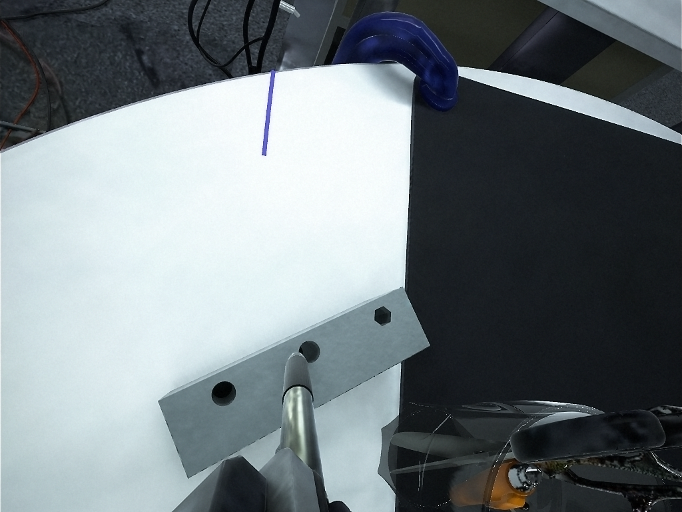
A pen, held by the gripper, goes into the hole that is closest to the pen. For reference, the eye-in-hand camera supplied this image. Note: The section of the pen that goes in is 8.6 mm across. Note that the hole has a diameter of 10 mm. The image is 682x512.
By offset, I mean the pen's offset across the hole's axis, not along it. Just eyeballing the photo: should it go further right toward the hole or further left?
It should go further right.

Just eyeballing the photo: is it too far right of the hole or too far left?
It's too far left.

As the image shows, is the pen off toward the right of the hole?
No

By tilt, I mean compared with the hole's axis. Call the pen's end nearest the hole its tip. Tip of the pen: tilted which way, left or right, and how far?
10° to the right

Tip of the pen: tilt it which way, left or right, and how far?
10° to the left

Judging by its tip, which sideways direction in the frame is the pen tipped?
Right

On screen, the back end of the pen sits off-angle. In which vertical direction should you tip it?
Up

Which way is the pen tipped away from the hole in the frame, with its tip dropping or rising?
rising
